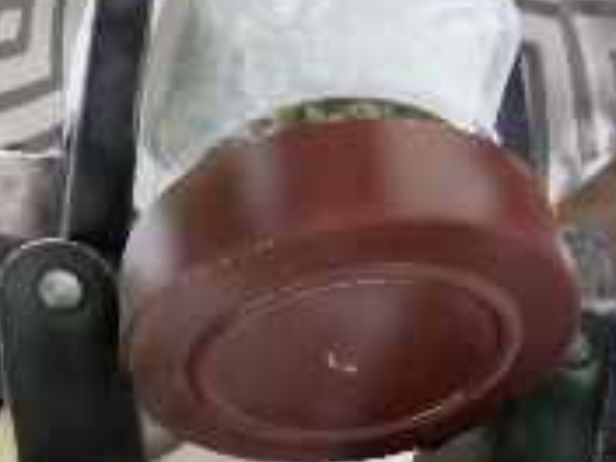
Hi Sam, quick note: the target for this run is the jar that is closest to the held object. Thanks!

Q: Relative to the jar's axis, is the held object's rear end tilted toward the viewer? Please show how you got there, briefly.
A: If it were straight, the held object would be seen about 44° from end-on
It's seen about 53° from end-on
Its rear end leans 53 - 44 = 9° away from the viewer, so its leading end points toward the viewer
Answer: No

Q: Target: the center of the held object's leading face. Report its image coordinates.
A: [340, 265]

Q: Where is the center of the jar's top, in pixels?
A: [336, 226]

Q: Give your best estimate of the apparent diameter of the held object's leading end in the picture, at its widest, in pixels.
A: 432

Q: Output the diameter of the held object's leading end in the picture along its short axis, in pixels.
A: 254

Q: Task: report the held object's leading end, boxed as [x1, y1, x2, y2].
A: [122, 116, 551, 377]

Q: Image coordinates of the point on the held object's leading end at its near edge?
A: [318, 120]

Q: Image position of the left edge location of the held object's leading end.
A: [127, 293]

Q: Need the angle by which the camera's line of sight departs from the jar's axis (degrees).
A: 42

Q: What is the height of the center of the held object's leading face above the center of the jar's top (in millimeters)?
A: 6.1

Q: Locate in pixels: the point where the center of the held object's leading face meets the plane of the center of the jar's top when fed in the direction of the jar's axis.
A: [334, 226]

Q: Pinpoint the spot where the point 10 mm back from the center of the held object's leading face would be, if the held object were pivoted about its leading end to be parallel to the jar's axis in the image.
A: [351, 335]
